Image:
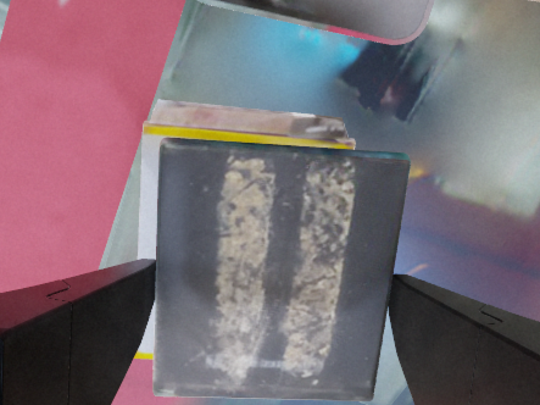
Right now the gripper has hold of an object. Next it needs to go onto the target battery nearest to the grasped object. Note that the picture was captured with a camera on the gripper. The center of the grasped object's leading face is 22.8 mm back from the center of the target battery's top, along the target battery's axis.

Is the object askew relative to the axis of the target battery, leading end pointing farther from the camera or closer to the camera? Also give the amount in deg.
1.1° farther

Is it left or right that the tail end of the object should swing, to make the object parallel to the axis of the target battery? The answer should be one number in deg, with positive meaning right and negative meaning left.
-0.4

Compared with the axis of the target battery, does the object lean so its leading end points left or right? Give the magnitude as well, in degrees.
0.4° left

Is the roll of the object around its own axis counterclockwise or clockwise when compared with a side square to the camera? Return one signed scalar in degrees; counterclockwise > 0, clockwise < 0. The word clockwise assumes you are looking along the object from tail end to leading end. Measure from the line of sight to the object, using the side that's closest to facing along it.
-4.2

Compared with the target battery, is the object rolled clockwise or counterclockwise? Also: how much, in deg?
1.2° counterclockwise

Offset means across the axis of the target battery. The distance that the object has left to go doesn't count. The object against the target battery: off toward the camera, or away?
toward the camera

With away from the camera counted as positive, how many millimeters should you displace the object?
12.9 mm
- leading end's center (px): (275,273)
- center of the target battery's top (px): (238,257)
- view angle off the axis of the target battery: 37.6°
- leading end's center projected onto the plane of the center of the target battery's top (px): (276,222)
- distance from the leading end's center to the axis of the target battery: 16.8 mm
